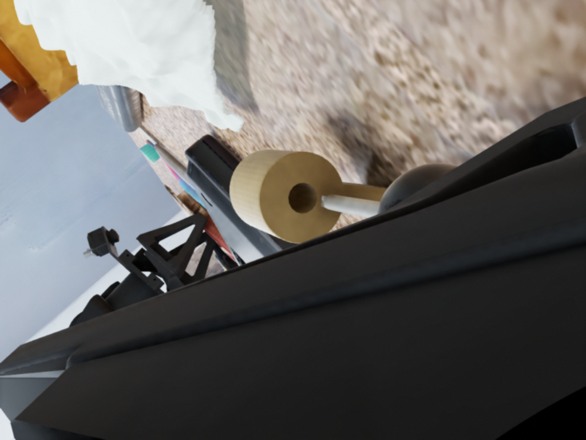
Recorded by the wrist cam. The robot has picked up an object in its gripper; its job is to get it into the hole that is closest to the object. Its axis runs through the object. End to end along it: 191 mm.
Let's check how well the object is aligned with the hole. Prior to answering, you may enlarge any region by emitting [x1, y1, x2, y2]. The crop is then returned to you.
[260, 160, 380, 280]
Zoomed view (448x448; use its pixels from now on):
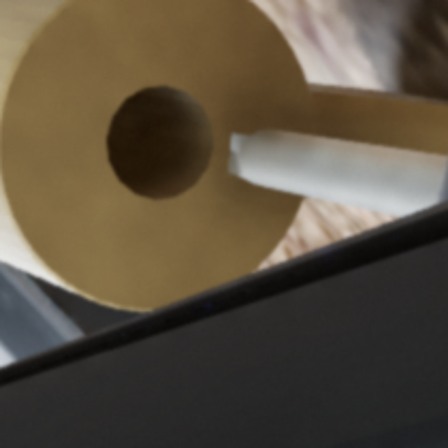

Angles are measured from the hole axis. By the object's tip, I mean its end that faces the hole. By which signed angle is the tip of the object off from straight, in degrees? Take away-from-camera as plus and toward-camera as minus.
+6°

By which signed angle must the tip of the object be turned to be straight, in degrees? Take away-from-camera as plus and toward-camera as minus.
-6°

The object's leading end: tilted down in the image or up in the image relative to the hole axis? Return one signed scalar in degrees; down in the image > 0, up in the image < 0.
1

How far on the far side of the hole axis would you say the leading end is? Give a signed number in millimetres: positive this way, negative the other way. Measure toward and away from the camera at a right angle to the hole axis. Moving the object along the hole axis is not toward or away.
6.6

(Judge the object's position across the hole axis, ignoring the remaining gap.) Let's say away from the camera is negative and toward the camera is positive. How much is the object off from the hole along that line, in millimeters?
-6.6 mm

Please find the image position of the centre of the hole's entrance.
(160, 142)

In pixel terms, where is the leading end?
(235, 151)

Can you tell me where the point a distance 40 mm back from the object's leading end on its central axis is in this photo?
(383, 178)

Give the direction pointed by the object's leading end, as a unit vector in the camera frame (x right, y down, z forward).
[-0.24, -0.08, 0.97]

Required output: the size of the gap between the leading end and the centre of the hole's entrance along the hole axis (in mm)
1.9 mm

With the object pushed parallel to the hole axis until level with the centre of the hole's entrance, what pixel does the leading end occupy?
(227, 149)
